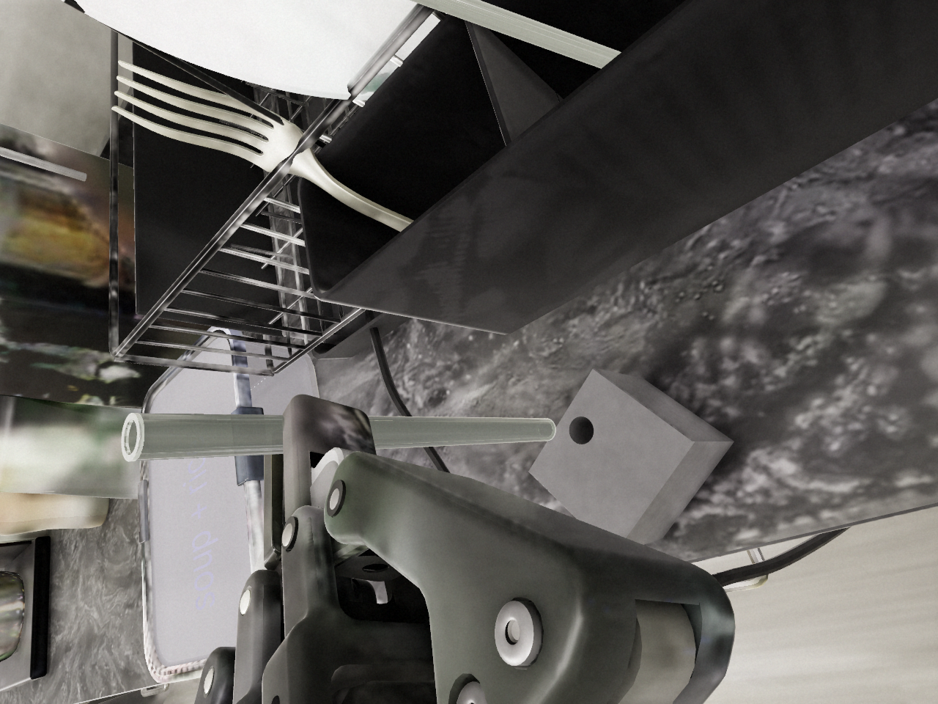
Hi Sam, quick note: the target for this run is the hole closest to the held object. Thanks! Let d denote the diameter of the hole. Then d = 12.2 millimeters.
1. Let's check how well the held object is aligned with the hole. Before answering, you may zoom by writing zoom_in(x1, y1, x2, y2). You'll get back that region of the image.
zoom_in(480, 380, 600, 500)
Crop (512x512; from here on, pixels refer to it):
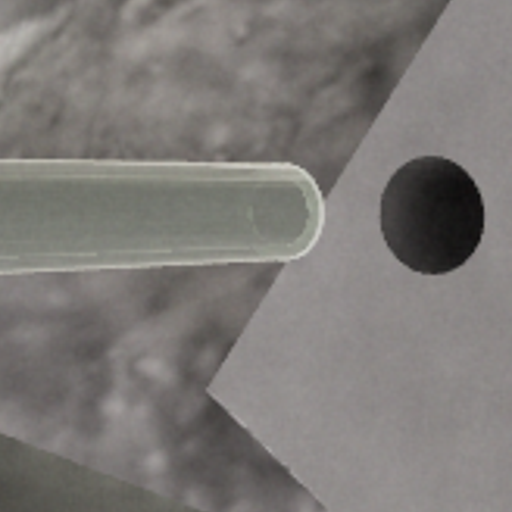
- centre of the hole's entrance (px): (431, 215)
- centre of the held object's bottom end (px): (282, 211)
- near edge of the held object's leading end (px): (324, 212)
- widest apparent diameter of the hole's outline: 119 px
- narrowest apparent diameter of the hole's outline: 104 px
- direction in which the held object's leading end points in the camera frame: [0.64, 0.10, 0.76]
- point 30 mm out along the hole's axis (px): (273, 210)
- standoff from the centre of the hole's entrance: 16 mm
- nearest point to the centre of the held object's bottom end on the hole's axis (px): (351, 212)
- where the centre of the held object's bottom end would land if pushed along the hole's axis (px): (363, 213)
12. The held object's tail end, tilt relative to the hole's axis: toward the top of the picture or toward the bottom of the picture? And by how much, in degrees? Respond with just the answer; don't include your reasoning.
down, 1°
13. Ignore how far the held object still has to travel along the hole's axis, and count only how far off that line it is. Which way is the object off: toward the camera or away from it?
Away from the camera, 8 mm.
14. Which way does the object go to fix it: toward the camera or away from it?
Toward the camera, 8 mm.
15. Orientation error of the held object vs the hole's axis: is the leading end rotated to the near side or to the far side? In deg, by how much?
far side, 1°
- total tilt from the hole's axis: 2°
